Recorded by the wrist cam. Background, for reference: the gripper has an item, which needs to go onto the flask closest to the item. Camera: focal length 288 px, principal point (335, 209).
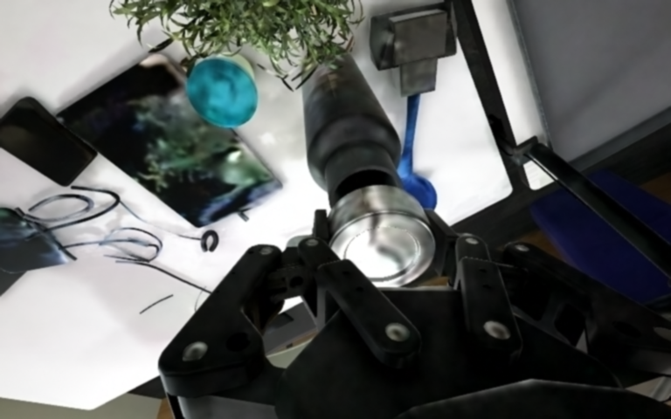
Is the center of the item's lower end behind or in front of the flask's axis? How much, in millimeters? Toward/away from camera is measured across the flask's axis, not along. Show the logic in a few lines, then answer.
Leading end at (374, 227), flask at (366, 197)
Gap along the axis ≈ 26.8 mm
Pushed straight on, it lands at (365, 197)
Its miss has a component of 0.4 px toward the viewer
Scale that way ≈ 1.18 px/mm
Offset = 0.4 / 1.18 = 0.3 mm
So: in front, 0.3 mm
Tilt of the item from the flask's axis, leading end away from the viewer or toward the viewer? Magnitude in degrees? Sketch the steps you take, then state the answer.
If it were straight, the item would be seen about 47° from end-on
It's seen about 40° from end-on
Its tail end leans 47 - 40 = 7° toward the viewer, so its leading end points away from the viewer
So: away, 7 degrees
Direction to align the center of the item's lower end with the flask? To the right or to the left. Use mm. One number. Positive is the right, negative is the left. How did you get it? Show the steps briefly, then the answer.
Leading end at (374, 227), flask at (366, 197)
Gap along the axis ≈ 26.8 mm
Pushed straight on, it lands at (365, 197)
Its miss has a component of 1.0 px to the left
Scale that way ≈ 1.58 px/mm
Offset = 1.0 / 1.58 = 0.6 mm
So: 0.6
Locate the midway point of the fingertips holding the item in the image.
(371, 221)
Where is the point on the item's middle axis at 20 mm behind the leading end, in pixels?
(380, 251)
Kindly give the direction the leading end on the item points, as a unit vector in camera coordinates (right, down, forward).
[-0.05, -0.58, 0.81]
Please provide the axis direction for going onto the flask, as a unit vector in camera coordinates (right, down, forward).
[-0.12, -0.66, 0.74]
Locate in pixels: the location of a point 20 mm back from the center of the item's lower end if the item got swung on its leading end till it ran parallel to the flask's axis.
(382, 254)
